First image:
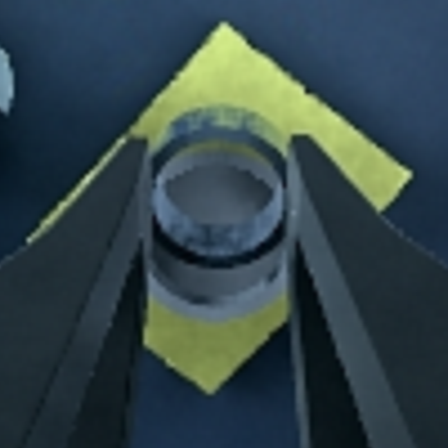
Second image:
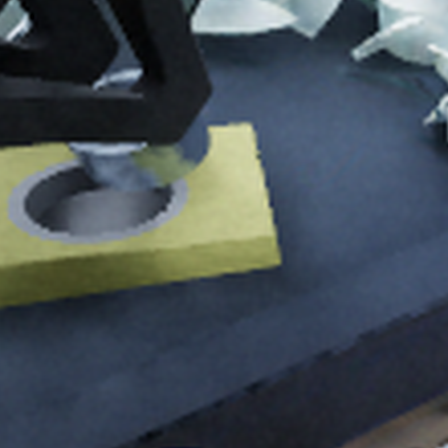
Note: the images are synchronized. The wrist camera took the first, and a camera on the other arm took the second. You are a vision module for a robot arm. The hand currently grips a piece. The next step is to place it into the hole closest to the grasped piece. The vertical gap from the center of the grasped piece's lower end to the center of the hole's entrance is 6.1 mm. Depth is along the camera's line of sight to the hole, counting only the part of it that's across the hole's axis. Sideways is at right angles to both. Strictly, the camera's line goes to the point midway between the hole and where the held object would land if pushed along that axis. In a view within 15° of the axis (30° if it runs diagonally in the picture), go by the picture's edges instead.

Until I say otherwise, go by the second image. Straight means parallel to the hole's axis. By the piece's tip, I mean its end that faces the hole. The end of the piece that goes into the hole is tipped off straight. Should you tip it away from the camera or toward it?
toward
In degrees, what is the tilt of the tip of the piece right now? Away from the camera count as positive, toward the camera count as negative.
+8.8°
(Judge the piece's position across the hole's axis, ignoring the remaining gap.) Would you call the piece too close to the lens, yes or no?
No
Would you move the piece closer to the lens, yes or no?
Yes
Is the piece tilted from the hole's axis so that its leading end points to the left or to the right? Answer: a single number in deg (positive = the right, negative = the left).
11.9
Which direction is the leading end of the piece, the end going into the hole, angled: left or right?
right
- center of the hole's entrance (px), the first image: [215, 237]
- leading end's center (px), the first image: [220, 173]
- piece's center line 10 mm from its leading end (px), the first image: [218, 197]
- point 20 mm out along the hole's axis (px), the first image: [210, 263]
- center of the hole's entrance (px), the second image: [100, 197]
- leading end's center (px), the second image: [147, 149]
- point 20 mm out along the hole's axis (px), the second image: [75, 115]
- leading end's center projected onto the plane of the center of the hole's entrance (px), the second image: [154, 173]
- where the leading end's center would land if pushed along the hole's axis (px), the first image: [221, 169]
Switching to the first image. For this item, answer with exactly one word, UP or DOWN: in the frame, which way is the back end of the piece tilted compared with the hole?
DOWN
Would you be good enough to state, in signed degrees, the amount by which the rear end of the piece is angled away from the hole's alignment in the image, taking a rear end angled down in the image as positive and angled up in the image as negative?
+14.7°
